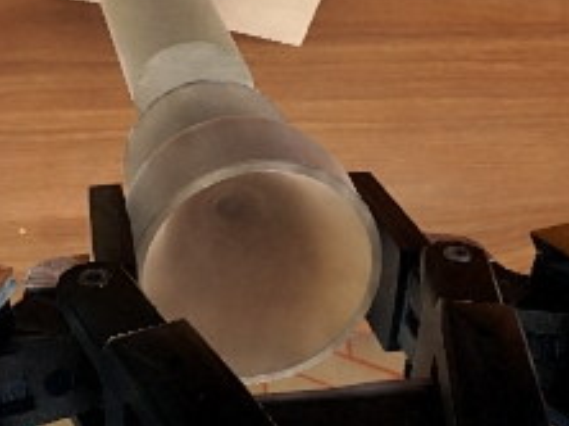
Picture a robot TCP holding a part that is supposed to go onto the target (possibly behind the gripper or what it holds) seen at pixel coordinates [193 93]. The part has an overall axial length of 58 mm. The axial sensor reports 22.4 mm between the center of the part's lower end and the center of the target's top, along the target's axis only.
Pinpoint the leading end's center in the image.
[209, 159]
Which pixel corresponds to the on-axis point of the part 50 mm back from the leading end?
[251, 260]
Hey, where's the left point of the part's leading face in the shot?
[124, 173]
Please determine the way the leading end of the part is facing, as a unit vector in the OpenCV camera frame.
[-0.03, -0.47, 0.88]
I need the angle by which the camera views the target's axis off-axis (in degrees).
36.3°
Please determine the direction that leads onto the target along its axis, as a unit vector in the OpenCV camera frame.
[0.01, -0.73, 0.69]
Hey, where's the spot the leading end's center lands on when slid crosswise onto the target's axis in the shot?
[200, 149]
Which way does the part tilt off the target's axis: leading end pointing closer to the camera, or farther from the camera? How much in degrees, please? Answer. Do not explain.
farther, 18.0°
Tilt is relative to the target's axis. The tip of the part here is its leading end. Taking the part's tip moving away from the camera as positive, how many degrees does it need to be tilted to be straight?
-18.0°
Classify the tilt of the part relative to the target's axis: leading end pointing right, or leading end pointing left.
left
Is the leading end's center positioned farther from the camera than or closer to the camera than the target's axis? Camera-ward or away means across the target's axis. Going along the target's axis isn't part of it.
farther
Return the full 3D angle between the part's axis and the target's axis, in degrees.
18.9°
